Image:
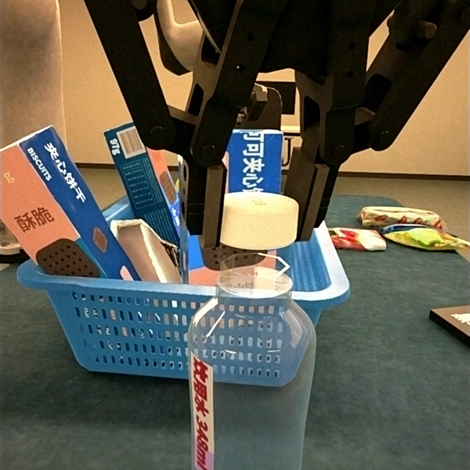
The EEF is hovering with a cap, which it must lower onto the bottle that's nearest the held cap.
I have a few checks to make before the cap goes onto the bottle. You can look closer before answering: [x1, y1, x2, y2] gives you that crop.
[170, 170, 310, 310]
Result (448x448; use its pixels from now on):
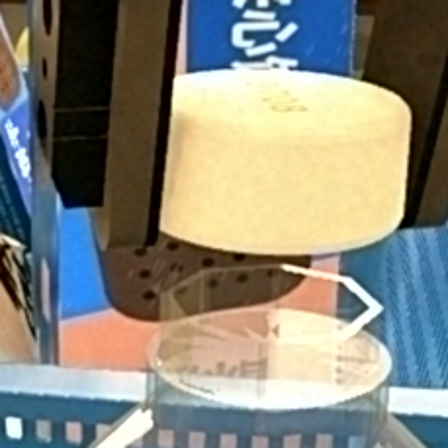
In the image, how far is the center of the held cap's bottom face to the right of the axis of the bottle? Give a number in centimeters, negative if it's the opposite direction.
-0.1
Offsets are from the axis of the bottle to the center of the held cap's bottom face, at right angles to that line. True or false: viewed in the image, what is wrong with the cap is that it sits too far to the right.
False
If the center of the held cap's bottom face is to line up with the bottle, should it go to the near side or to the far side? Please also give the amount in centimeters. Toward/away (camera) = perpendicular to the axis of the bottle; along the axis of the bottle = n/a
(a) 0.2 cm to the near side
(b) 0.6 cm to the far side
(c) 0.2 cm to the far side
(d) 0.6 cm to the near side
a
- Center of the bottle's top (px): (270, 301)
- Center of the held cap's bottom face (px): (269, 213)
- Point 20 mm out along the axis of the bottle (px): (277, 161)
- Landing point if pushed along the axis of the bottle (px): (266, 294)
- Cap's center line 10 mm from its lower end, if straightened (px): (272, 143)
